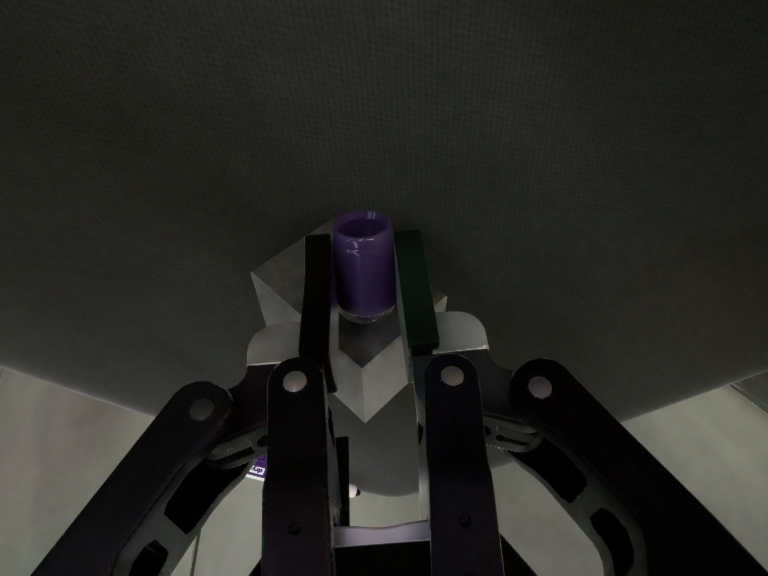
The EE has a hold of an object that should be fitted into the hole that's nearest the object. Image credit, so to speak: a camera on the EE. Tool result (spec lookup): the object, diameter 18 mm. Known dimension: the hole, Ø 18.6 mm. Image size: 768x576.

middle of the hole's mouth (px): [365, 299]
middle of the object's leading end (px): [368, 311]
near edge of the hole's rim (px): [366, 323]
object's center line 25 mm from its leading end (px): [363, 239]
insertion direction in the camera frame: [0.00, 0.63, 0.77]
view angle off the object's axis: 51°
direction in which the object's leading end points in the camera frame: [0.04, 0.80, 0.59]
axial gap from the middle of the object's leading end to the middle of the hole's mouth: 3.5 mm
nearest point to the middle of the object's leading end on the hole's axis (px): [365, 292]
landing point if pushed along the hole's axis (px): [368, 318]
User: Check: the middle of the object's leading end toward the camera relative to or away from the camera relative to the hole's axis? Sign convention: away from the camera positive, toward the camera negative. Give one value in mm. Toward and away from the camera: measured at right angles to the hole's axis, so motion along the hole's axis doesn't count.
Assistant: -7.5
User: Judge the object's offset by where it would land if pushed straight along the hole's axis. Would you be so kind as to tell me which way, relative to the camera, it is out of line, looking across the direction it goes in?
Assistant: Toward the camera
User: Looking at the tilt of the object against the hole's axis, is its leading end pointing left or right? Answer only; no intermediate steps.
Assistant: right
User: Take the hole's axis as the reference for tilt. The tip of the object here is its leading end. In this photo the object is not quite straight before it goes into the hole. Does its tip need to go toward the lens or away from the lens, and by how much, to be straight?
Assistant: Away from the lens, 14°
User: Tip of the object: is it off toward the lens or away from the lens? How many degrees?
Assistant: Toward the lens, 14°
